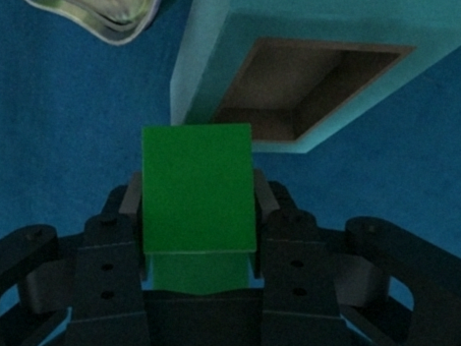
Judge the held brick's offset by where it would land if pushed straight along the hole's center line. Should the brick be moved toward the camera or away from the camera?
toward the camera
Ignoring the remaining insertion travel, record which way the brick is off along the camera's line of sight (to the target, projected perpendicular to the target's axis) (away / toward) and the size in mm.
Away, 21 mm
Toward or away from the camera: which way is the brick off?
Away from the camera
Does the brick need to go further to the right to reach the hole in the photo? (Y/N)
Y
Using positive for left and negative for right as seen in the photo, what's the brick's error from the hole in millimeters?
+28 mm
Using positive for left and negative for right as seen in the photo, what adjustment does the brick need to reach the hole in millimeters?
-28 mm
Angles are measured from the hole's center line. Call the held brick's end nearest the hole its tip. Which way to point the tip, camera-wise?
Away from the camera.
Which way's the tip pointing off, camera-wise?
Toward the camera.
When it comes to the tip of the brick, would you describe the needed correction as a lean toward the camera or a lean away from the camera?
Away
